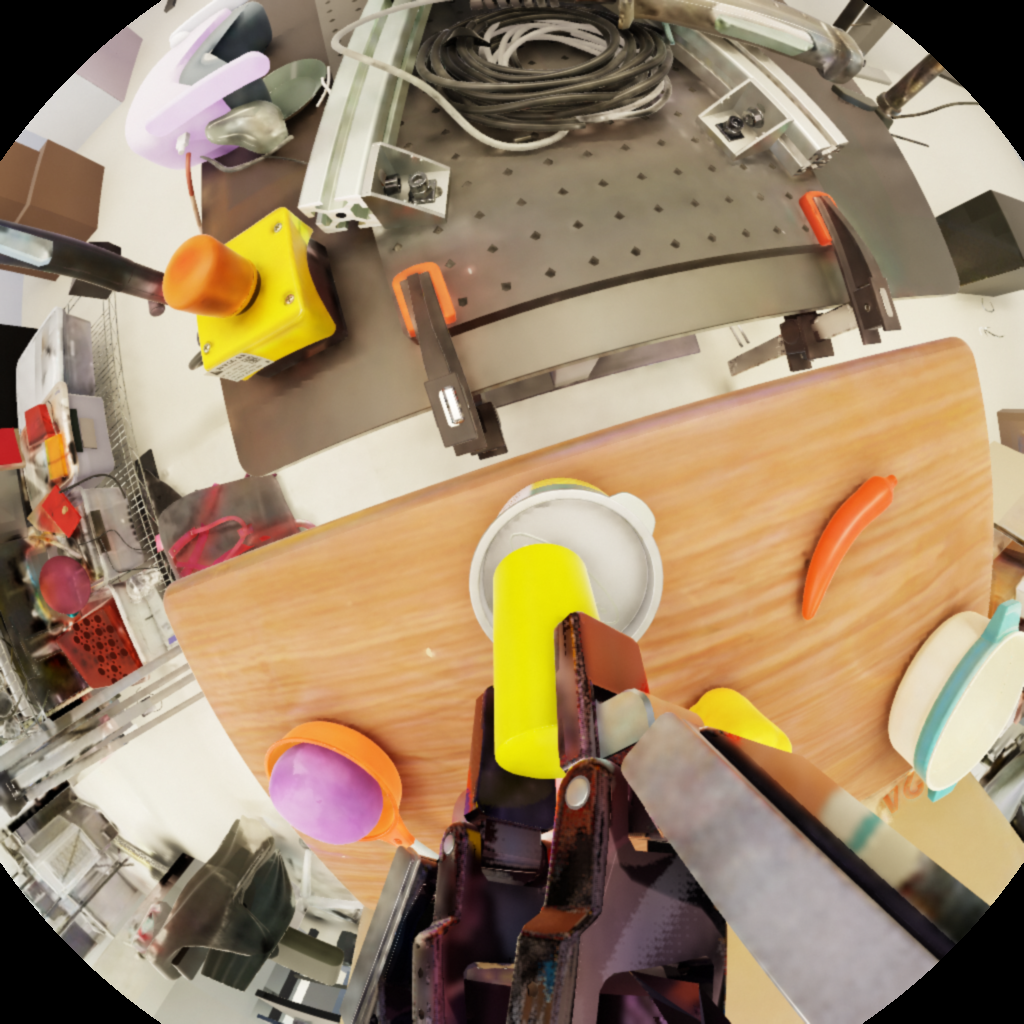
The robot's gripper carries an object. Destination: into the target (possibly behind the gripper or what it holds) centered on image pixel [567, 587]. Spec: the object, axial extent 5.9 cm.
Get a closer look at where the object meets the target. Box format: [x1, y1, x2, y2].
[310, 390, 710, 790]
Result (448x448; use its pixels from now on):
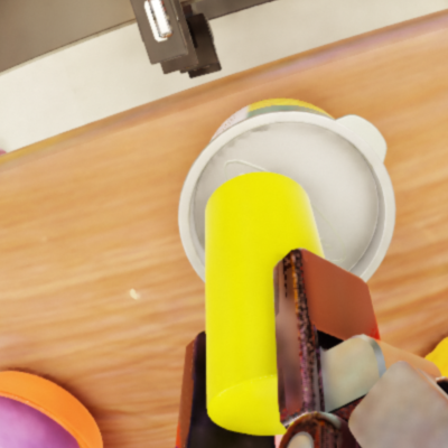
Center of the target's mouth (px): (288, 221)
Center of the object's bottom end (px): (258, 213)
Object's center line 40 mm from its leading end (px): (272, 332)
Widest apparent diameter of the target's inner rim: 196 px
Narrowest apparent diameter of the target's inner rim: 184 px
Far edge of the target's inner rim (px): (294, 307)
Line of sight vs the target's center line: 19°
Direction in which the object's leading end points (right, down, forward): [-0.03, -0.54, 0.84]
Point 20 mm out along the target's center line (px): (292, 246)
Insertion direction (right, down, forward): [0.07, -0.16, 0.99]
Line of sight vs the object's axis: 42°
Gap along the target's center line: 7 mm
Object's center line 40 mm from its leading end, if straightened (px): (257, 274)
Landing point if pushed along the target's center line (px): (258, 205)
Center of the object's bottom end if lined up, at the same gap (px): (289, 229)

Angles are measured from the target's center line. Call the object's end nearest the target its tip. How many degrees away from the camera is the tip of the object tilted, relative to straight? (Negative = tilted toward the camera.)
-24°

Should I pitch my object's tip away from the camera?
Yes.

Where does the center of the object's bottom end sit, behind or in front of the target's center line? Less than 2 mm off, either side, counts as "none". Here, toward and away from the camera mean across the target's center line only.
In front

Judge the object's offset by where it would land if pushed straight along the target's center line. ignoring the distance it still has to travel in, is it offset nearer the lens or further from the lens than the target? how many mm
nearer the lens, 6 mm
